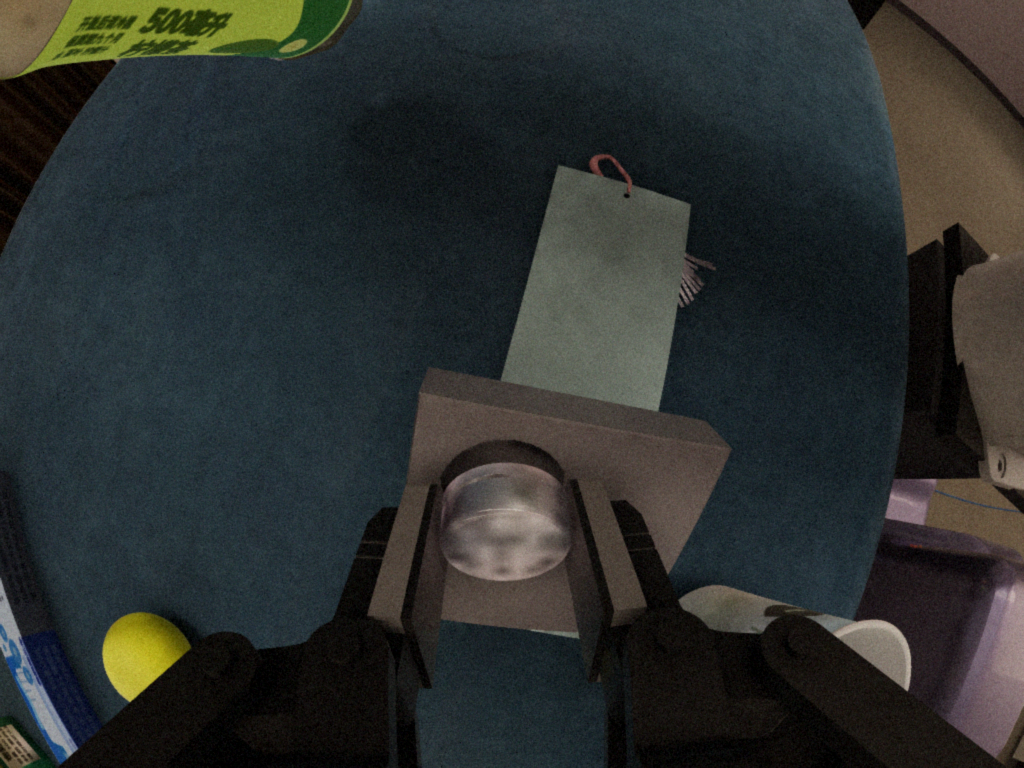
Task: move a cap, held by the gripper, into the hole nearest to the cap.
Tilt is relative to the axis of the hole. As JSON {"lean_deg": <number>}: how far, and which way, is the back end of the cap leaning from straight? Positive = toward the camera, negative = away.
{"lean_deg": -13}
